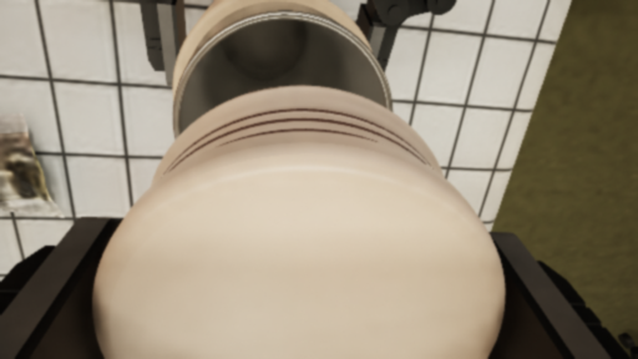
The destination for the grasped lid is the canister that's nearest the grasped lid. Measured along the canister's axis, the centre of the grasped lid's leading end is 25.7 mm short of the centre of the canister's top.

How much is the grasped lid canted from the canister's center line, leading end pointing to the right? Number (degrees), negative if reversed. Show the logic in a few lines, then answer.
Leading end at (301, 230)
30 mm back along its center line: (304, 340)
If it were straight, that would be at (324, 337)
The difference has a component of 19.6 px to the left
At about 6.4 px/mm, that's 19.6 / 6.4 = 3.1 mm
Its tail end leans asin(3.1 / 30) = 6° that way, so its leading end points to the right
Answer: 6
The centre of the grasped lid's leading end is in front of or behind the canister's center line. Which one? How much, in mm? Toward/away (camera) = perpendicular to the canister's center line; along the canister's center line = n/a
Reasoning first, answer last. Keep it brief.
Leading end at (301, 230), canister at (287, 128)
Gap along the axis ≈ 25.7 mm
Pushed straight on, it lands at (290, 177)
Its miss has a component of 47.7 px away from the viewer
Scale that way ≈ 3.44 px/mm
Offset = 47.7 / 3.44 = 13.9 mm
Answer: 13.9 mm behind
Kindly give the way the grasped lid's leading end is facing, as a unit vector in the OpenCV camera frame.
[-0.05, -0.47, 0.88]
